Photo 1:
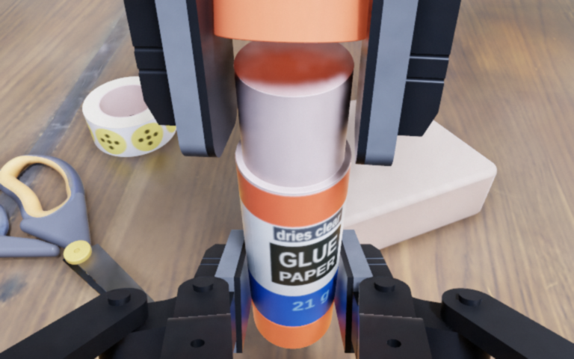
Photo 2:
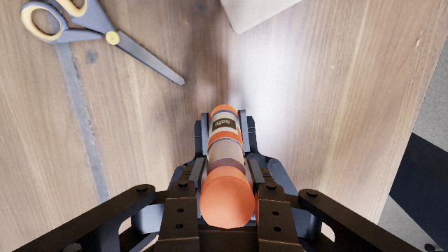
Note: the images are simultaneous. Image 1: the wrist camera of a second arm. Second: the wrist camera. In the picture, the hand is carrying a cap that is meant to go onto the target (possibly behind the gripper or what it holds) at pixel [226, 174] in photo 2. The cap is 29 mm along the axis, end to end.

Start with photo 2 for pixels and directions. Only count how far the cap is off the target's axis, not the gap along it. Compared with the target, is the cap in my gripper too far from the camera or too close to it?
It's too far from the camera.
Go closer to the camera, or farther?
Closer.
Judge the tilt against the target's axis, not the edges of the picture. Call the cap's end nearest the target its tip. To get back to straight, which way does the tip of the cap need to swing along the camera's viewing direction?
Toward the camera
